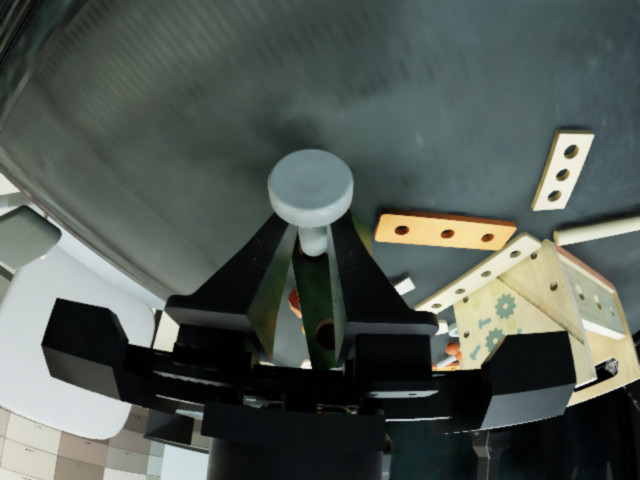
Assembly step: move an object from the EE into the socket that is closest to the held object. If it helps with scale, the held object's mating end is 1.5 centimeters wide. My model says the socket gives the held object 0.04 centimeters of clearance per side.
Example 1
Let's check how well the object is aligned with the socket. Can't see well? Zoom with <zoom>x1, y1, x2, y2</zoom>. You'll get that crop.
<zoom>260, 180, 360, 280</zoom>
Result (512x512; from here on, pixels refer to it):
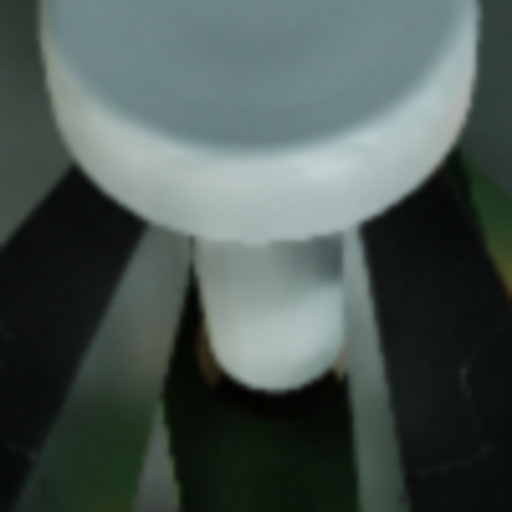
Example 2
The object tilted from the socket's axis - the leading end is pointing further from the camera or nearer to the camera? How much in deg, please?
Nearer, 7°
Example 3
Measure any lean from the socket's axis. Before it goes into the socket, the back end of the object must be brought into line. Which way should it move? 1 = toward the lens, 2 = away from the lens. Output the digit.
1
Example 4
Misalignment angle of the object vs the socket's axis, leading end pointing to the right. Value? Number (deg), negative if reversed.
0
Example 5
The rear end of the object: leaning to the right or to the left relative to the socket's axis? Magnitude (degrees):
0°
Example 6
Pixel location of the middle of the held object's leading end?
(276, 331)
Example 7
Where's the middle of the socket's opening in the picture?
(274, 342)
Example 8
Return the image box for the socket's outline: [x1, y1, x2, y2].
[198, 271, 351, 415]
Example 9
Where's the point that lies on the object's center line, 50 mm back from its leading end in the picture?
(258, 21)
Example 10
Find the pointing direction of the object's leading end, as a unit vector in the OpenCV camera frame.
[0.01, 0.48, 0.88]
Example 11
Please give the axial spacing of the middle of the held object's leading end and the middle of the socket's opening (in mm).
3 mm
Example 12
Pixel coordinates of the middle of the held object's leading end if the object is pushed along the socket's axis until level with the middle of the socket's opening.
(277, 340)
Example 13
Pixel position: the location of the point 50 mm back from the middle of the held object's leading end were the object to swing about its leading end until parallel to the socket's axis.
(262, 89)
